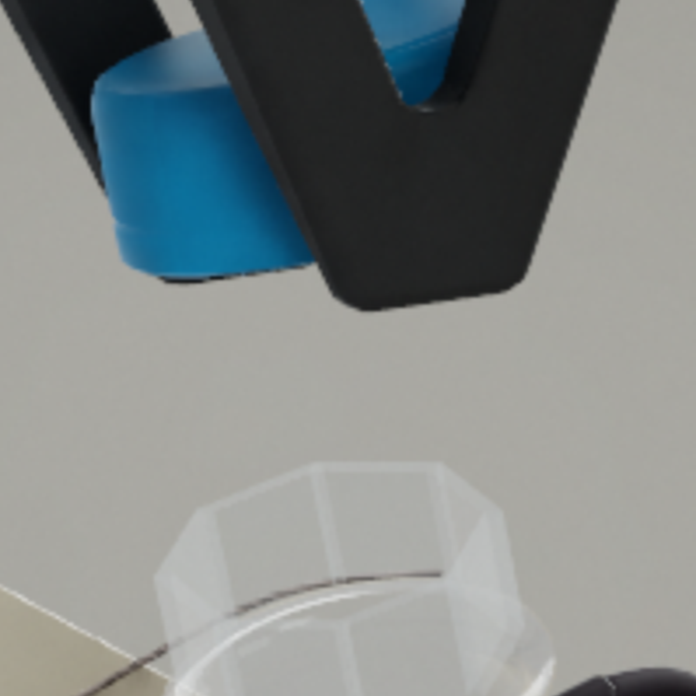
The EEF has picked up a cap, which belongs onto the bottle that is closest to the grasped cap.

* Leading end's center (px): (330, 218)
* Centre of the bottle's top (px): (326, 544)
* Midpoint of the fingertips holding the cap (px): (333, 287)
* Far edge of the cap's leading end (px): (321, 180)
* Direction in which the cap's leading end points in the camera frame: [0.21, 0.95, 0.22]
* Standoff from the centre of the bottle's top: 23.4 mm
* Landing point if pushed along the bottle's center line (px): (382, 483)
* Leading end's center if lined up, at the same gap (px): (272, 278)
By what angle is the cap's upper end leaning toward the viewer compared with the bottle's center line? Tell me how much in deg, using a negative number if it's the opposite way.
-15
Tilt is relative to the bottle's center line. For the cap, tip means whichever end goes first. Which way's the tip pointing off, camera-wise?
Toward the camera.
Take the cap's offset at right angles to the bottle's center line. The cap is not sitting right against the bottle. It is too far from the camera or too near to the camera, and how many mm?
Too far from the camera, by 7.9 mm.
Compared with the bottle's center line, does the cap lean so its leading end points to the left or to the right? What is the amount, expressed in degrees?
0 degrees
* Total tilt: 15 degrees
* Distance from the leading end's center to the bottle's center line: 9.5 mm
